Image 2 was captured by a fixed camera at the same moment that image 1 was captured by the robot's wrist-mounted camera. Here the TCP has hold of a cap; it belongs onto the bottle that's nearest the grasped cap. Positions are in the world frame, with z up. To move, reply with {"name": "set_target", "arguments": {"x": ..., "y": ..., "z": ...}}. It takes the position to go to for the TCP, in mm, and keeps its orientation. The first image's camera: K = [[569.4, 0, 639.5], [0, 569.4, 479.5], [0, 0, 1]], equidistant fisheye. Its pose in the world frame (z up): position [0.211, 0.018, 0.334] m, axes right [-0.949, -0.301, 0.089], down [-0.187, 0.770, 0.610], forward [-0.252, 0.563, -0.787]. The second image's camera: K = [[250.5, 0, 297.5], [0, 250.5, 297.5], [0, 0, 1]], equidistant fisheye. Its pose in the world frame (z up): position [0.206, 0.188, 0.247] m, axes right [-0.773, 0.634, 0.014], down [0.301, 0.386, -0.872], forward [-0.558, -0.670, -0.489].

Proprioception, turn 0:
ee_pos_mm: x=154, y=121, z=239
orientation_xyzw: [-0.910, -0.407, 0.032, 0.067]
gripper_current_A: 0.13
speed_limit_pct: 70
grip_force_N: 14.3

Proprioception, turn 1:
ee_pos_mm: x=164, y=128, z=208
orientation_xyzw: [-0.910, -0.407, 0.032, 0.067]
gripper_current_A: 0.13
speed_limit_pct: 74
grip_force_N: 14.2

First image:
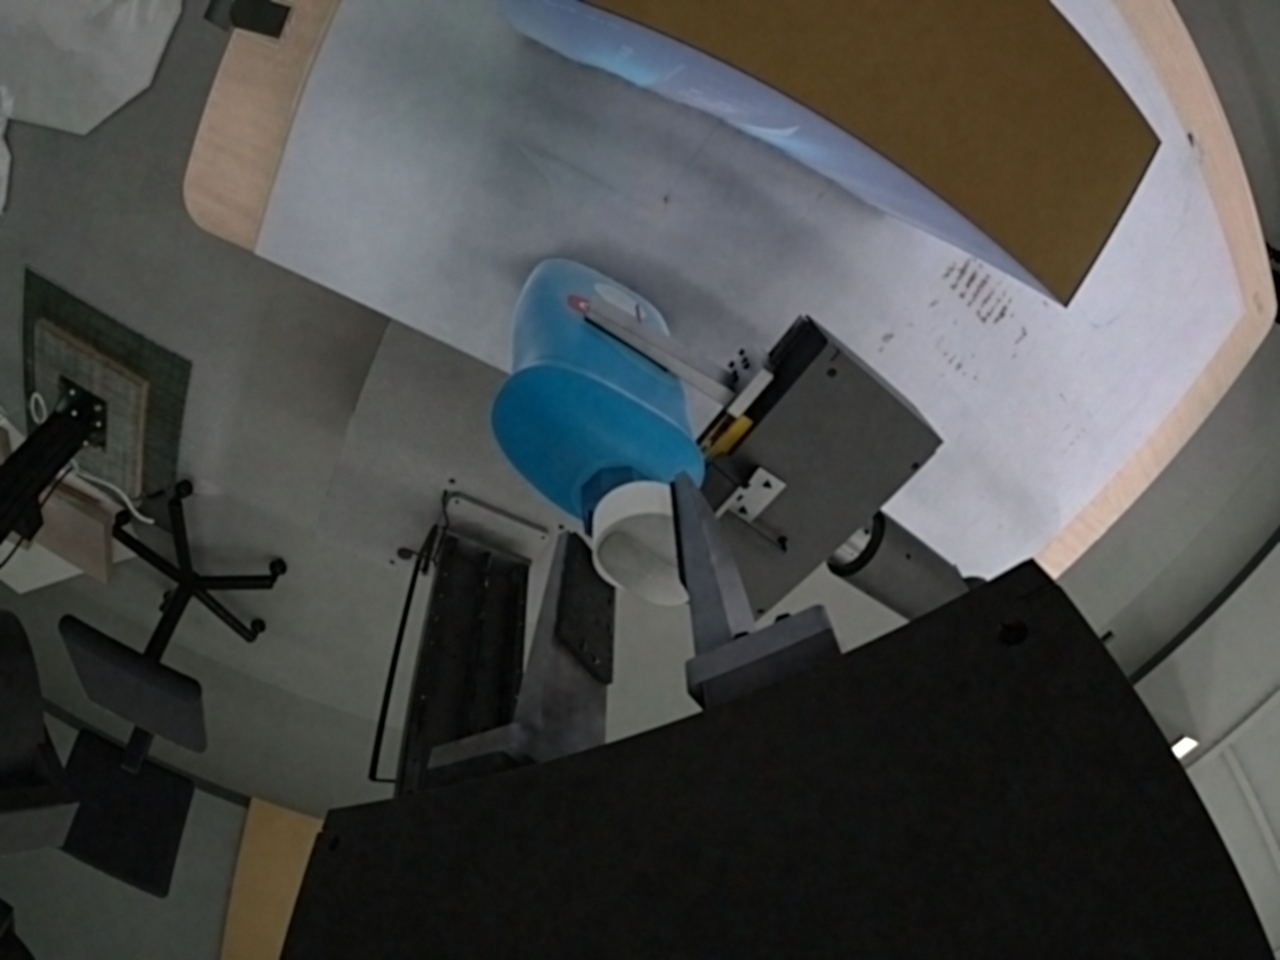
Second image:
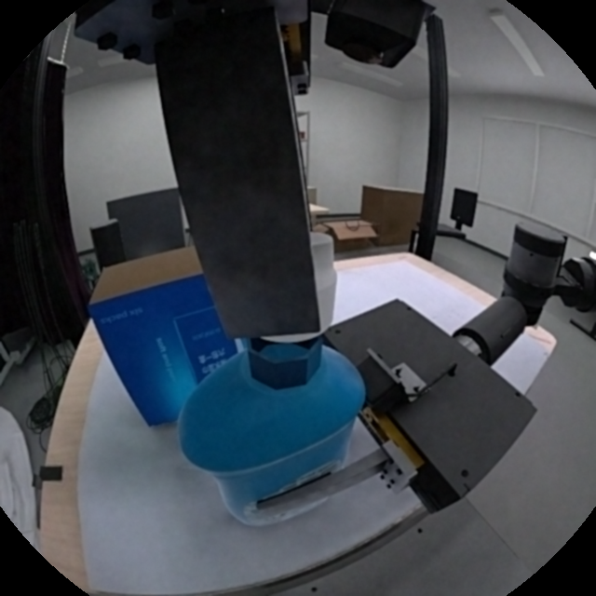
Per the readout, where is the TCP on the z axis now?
208

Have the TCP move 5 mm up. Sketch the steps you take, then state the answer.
Now at x=164, y=128, z=208
Move by x=0, y=0, z=5
x: 164 + 0 = 164
y: 128 + 0 = 128
z: 208 + 5 = 213
Answer: {"name": "set_target", "arguments": {"x": 164, "y": 128, "z": 213}}

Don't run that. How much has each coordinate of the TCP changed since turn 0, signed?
x=10, y=7, z=-31
